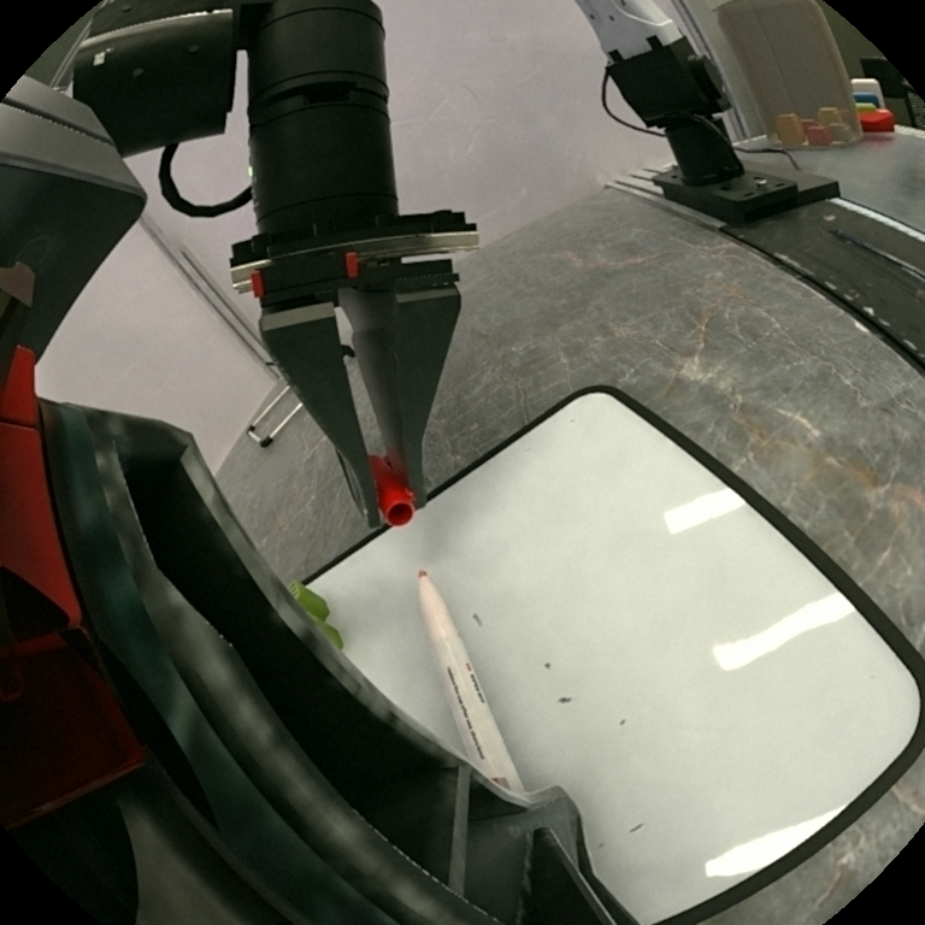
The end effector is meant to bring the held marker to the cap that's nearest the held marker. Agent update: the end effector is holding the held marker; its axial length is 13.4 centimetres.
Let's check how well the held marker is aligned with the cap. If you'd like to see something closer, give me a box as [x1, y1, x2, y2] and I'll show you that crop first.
[300, 480, 500, 680]
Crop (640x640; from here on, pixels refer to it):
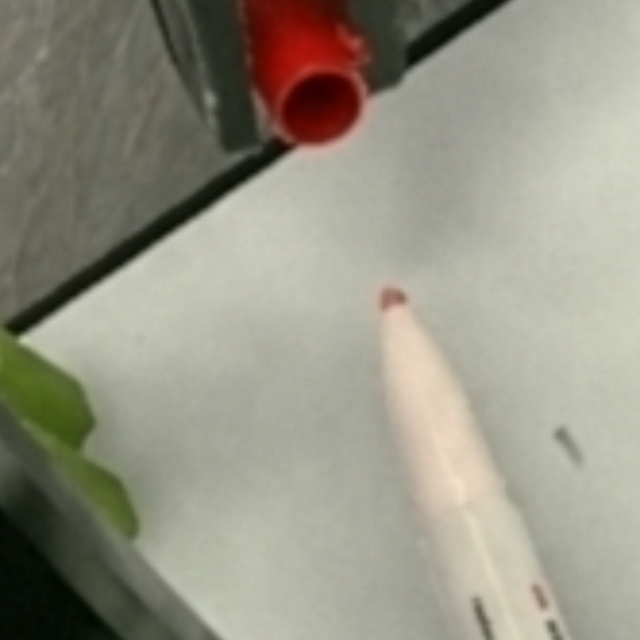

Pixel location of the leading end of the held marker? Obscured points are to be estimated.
[388, 289]

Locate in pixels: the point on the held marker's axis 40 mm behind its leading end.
[492, 587]

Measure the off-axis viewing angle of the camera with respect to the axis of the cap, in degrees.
36.0°

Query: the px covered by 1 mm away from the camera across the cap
7.6

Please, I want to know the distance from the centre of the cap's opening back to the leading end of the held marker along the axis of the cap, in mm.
5.3 mm

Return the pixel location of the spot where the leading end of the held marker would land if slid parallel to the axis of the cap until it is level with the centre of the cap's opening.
[372, 261]

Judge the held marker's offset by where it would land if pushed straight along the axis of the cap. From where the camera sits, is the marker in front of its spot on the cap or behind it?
behind

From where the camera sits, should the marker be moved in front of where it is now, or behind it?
in front

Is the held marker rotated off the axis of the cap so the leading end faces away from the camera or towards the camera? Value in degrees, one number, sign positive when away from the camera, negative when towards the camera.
-5.4

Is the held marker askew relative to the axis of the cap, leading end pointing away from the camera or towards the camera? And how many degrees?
Towards, 5.4°

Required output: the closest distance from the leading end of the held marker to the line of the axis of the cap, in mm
23.6 mm
